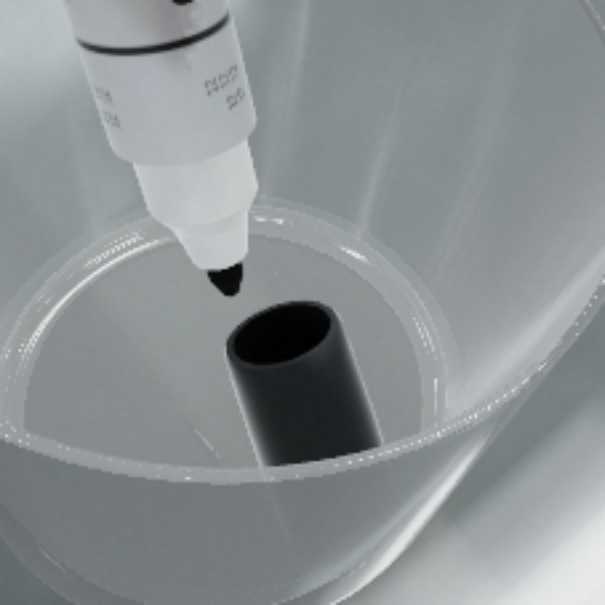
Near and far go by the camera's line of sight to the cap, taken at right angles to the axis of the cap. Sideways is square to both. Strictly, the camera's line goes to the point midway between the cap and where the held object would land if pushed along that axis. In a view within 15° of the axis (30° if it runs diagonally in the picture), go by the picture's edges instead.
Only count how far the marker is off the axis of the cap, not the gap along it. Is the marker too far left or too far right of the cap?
left
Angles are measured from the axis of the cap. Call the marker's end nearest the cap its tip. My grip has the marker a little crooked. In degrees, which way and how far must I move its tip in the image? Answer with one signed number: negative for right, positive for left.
-3°
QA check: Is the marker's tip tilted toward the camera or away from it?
The tip is tilted 6° away from the camera.
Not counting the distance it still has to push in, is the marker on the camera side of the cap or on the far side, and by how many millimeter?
On the camera side, 5 mm.
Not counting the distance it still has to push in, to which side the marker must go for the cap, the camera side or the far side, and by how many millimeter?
To the far side, 5 mm.
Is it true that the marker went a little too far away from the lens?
No
